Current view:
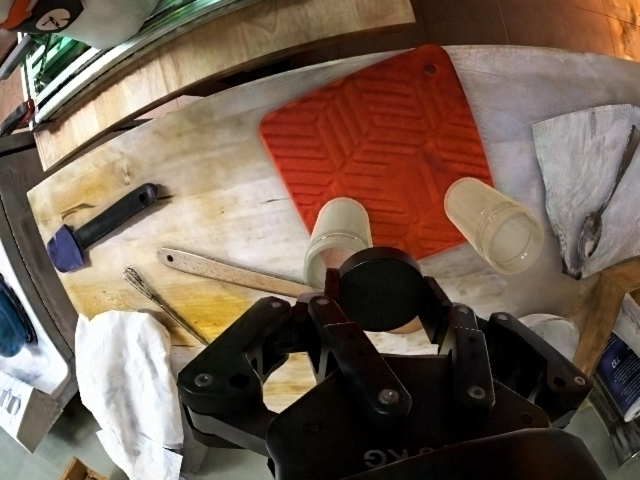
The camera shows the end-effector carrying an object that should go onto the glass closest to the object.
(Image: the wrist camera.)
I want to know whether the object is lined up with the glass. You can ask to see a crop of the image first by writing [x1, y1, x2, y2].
[240, 140, 490, 390]
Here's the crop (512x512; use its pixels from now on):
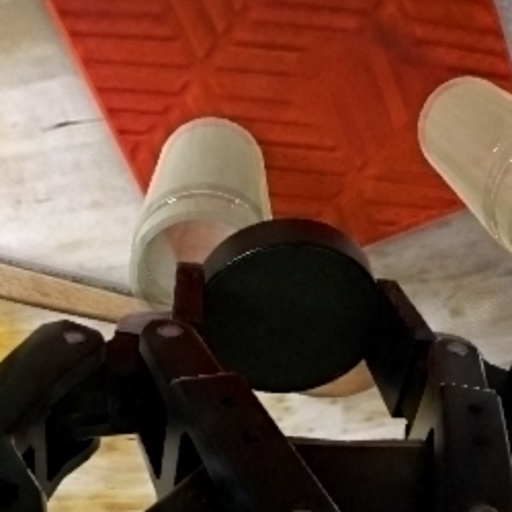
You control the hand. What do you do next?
Tilt the object's back end 5° nearer to the camera, pivoting on its leading end. Move the object 24.4 mm to the left and 3.4 mm further from the camera. Then push it straight on.
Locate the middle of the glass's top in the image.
(200, 277)
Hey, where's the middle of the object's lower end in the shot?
(285, 297)
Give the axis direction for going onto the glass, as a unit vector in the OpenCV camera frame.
[0.10, -0.39, 0.92]
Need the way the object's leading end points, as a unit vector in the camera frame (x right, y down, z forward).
[0.09, -0.46, 0.88]
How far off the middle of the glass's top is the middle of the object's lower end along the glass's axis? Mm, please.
17.9 mm
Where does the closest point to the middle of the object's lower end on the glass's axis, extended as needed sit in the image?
(197, 309)
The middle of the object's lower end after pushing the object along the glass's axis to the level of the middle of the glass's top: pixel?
(280, 266)
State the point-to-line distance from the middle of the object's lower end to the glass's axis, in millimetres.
24.6
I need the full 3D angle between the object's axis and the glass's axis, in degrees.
5
